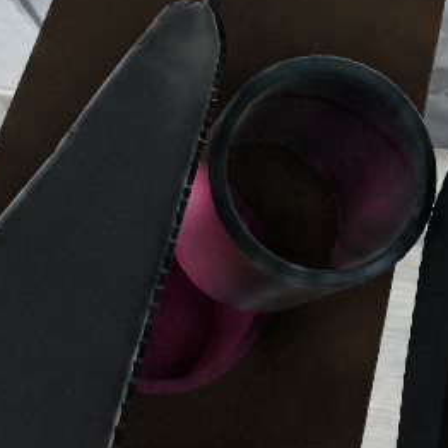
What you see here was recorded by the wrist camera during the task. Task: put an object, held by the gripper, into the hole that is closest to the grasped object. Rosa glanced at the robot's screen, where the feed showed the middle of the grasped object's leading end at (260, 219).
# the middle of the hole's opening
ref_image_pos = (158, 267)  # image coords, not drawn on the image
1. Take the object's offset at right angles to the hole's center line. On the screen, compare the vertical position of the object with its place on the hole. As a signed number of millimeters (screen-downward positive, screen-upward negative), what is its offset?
-5 mm

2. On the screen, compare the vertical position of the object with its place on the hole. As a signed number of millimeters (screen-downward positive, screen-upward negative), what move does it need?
+5 mm

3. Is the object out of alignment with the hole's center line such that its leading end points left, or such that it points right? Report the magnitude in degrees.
Right, 8 degrees

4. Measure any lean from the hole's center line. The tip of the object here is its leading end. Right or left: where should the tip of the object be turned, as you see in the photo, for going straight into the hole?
left

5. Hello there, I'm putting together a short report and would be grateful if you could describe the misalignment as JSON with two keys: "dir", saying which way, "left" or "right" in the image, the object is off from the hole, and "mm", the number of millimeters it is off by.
{"dir": "right", "mm": 9}

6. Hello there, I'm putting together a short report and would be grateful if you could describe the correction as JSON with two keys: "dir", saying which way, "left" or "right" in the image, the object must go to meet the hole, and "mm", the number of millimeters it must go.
{"dir": "left", "mm": 9}

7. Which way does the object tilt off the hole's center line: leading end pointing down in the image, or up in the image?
Up
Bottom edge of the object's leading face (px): (255, 313)
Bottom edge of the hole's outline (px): (151, 380)
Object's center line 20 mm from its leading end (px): (313, 178)
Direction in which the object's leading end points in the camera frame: [-0.27, 0.24, 0.93]
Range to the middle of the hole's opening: 10.7 cm
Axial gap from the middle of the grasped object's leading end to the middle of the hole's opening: 5 mm
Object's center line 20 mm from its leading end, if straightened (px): (344, 152)
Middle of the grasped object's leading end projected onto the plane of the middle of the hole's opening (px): (244, 231)
